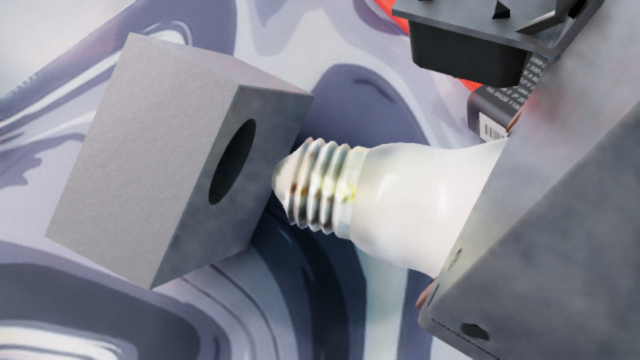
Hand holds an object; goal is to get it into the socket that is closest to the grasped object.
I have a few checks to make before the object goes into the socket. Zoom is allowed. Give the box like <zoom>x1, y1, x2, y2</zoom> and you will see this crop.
<zoom>140, 0, 500, 360</zoom>
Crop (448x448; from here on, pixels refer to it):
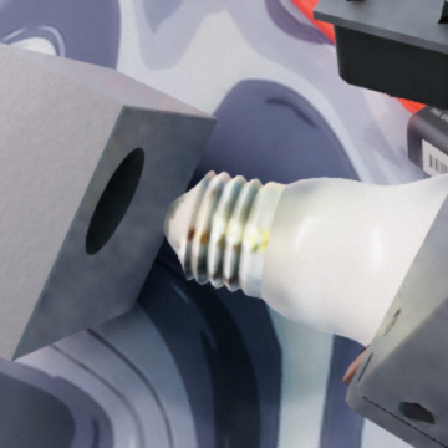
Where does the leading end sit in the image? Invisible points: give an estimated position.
[168, 218]
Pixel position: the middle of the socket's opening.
[115, 201]
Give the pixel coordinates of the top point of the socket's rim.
[141, 148]
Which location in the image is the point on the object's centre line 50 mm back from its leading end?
[386, 266]
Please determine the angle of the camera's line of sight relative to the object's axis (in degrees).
77 deg
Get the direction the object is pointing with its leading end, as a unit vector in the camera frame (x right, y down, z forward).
[-0.96, -0.21, 0.18]
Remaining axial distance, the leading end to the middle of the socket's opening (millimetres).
12.4 mm
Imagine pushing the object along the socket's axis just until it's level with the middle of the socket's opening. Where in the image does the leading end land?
[120, 195]
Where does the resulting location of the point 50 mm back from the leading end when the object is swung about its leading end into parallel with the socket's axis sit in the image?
[369, 316]
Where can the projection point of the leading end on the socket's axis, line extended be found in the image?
[163, 225]
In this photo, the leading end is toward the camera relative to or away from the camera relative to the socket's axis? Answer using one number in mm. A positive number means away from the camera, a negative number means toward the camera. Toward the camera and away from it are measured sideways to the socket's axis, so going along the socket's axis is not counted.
1.4
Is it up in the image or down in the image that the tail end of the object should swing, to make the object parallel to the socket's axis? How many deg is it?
Down, 13 deg
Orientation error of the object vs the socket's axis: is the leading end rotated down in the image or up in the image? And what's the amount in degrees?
Down, 13 deg
